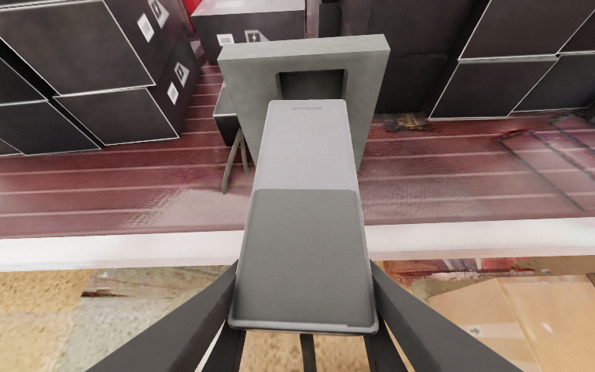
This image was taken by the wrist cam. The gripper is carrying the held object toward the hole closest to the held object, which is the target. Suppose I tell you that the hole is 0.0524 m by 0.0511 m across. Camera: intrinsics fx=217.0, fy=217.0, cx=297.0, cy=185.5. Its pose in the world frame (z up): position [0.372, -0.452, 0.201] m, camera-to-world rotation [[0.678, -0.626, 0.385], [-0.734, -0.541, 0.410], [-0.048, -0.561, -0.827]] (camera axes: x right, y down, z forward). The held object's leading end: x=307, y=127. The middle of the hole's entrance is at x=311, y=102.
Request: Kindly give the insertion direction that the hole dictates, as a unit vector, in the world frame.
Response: [0.75, 0.66, 0.00]
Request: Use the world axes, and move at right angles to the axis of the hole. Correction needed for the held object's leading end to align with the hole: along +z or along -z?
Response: +z
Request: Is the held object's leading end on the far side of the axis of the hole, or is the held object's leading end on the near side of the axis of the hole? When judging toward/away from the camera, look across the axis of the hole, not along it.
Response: Far side
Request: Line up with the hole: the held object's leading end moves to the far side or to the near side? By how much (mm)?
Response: 4 mm to the near side
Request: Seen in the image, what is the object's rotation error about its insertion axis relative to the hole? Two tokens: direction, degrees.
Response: clockwise 1.6
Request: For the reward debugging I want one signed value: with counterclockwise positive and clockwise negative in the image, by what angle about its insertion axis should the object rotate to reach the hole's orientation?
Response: 1.6°
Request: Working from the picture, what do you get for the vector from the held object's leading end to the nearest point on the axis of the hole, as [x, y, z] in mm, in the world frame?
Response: [2.4, -2.8, 4.2]
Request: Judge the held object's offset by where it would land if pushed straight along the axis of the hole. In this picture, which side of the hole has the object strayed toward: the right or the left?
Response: It has strayed toward the left.
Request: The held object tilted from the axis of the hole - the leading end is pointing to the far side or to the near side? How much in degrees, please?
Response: 1.2 deg to the far side
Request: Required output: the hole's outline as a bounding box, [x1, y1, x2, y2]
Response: [274, 68, 348, 128]
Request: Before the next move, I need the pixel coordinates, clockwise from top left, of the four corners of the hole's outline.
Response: x=274, y=72, x=348, y=68, x=341, y=126, x=283, y=128
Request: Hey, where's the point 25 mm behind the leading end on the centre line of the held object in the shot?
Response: x=306, y=151
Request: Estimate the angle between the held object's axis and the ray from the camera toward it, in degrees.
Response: 39.7
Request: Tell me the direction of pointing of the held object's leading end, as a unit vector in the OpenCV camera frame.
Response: [0.04, -0.82, 0.58]
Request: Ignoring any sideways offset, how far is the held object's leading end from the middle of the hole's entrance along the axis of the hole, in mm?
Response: 25 mm
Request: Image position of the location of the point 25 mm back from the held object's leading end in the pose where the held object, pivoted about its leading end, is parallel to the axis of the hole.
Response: x=307, y=152
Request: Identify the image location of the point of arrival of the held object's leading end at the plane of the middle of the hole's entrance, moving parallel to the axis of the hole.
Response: x=307, y=107
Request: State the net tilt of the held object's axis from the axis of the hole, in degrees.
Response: 1.4
